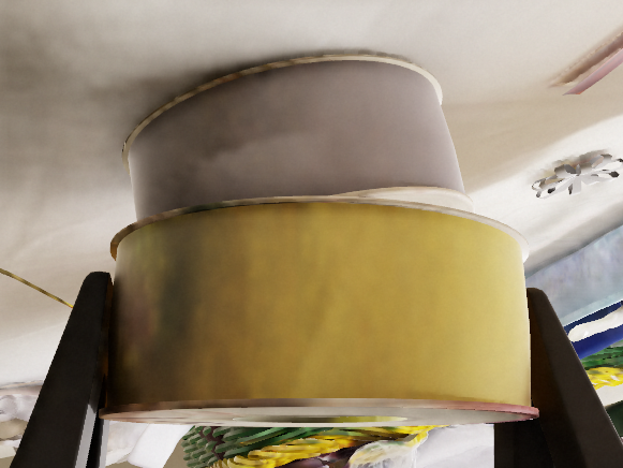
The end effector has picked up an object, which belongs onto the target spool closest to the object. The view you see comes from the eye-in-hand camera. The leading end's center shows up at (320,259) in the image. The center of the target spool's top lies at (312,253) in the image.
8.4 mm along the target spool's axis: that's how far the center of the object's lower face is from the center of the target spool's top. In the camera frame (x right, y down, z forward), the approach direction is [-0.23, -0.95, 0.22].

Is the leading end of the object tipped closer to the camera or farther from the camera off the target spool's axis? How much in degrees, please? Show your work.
If it were straight, the object would be seen about 77° from end-on
It's seen about 76° from end-on
Its tail end leans 77 - 76 = 1° closer to the camera, so its leading end points farther from the camera
=> 1° farther

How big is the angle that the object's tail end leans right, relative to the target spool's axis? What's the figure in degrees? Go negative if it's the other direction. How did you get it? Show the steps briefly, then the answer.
Leading end at (320,259)
20 mm back along its center line: (320,378)
If it were straight, that would be at (348,375)
The difference has a component of 27.7 px left
At about 6.12 px/mm, that's 27.7 / 6.12 = 4.5 mm
Its tail end leans asin(4.5 / 20) = 13° that way, so its leading end points right
=> -13

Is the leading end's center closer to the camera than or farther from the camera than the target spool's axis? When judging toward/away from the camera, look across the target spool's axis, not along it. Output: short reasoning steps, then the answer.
Leading end at (320,259), target spool at (312,253)
Gap along the axis ≈ 8.4 mm
Pushed straight on, it lands at (310,212)
Its miss has a component of 39.9 px closer to the camera
Scale that way ≈ 1.33 px/mm
Offset = 39.9 / 1.33 = 30.0 mm
=> closer
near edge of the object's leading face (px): (308,195)
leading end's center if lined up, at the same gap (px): (321,292)
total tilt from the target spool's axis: 13°
